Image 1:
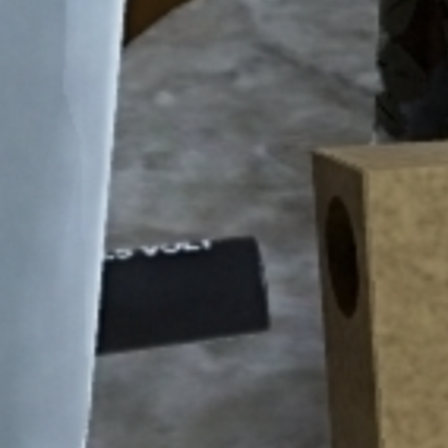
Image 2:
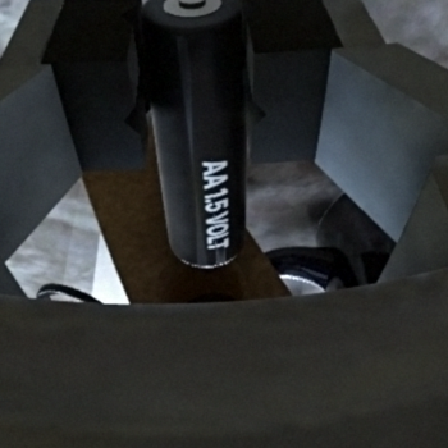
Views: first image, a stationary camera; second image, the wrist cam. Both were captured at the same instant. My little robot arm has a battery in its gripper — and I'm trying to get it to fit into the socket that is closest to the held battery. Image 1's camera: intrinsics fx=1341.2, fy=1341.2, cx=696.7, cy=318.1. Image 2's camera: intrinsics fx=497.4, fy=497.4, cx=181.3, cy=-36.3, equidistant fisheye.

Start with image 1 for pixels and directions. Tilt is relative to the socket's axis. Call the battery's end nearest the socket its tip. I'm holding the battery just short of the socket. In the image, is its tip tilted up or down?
Up

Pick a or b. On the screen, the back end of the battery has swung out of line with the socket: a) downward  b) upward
a

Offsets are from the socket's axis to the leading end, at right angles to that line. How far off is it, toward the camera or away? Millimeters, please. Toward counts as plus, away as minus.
-5 mm

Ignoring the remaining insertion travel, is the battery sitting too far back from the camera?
Yes.

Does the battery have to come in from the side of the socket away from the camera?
Yes

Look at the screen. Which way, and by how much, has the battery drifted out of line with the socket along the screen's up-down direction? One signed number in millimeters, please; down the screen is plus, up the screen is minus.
+3 mm

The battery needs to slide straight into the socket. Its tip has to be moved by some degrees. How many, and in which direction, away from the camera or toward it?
7 degrees, away from the camera.

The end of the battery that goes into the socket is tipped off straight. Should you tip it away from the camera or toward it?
away
